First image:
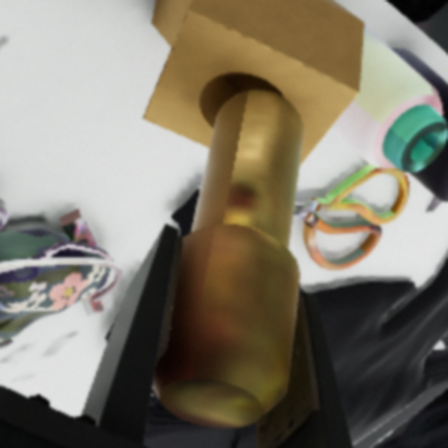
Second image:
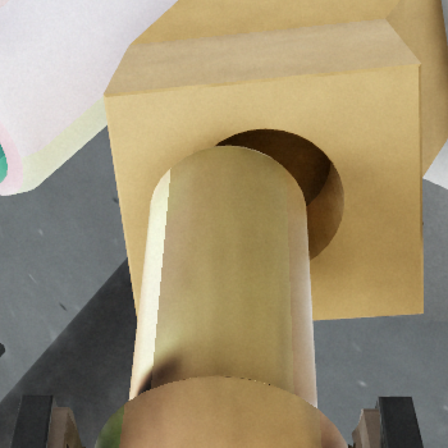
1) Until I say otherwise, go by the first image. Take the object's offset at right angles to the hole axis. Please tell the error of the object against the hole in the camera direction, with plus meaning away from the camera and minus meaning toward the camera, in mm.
+2.6 mm
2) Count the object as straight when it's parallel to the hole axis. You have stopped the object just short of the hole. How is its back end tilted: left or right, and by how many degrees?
Right, 3°
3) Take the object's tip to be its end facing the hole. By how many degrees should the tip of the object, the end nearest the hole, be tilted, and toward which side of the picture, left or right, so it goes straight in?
3° to the right
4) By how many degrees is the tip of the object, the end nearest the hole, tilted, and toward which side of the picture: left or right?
3° to the left
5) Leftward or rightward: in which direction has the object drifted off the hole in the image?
Rightward
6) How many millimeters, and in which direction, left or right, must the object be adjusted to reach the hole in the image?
7.4 mm, left
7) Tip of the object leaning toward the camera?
No
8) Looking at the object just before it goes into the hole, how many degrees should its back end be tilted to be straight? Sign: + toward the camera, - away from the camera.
-9°
